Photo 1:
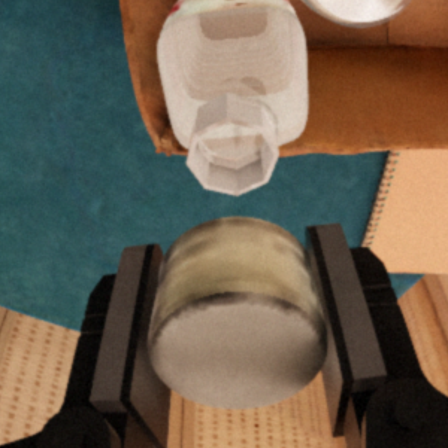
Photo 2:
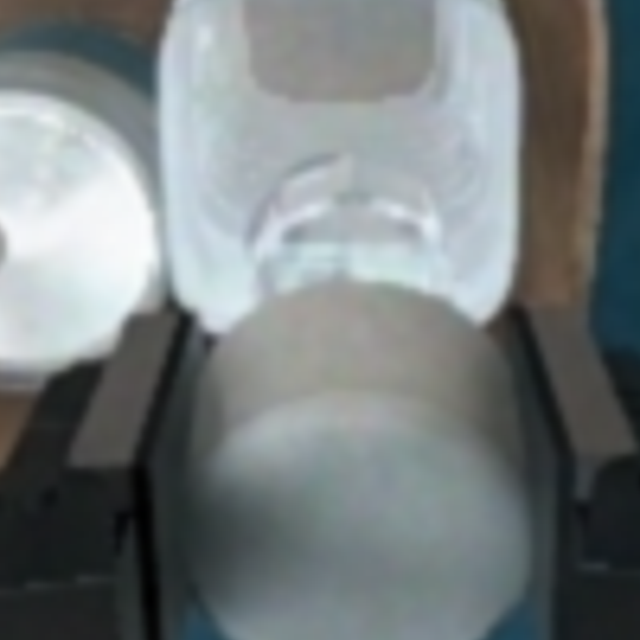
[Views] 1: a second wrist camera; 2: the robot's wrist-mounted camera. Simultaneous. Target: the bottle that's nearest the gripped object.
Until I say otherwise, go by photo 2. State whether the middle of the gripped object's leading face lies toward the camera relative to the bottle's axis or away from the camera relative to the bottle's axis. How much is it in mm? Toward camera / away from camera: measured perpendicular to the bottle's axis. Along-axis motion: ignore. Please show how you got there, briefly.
Photo 2: leading end at (356, 422), bottle at (353, 291)
Photo 1: leading end at (236, 284), bottle at (232, 158)
Let g be the gap along the axis, d the offset away from photo 2's camera, and s the offset to the right in photo 2
s ≈ 0.0 mm
In photo 2 it looks 12.9 mm out along the axis: 0.33 g + 0.94 d = 12.9
In photo 1 it looks 25.6 mm out along the axis: 0.52 g - 0.85 d + 0.08 s = 25.6
Solving: g = 45.5 mm, d = -2.3 mm
=> 2.3 mm toward
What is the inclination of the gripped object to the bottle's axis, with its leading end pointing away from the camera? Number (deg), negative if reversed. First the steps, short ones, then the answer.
If it were straight, the gripped object would be seen about 24° from end-on
It's seen about 34° from end-on
Its tail end leans 34 - 24 = 10° away from the camera, so its leading end points toward the camera
=> -10
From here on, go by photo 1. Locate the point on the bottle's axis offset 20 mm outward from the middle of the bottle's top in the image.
(233, 200)
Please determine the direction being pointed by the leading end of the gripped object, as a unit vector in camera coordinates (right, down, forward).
[-0.03, -0.61, 0.79]
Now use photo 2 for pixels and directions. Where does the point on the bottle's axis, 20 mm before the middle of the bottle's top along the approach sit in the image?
(354, 349)
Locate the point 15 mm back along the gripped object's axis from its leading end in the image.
(356, 515)
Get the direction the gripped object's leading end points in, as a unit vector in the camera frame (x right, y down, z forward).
[-0.01, -0.46, 0.89]
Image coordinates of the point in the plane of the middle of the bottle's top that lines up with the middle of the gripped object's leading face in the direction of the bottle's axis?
(353, 273)
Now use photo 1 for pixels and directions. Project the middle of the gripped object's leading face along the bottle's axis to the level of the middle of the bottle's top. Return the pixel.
(233, 165)
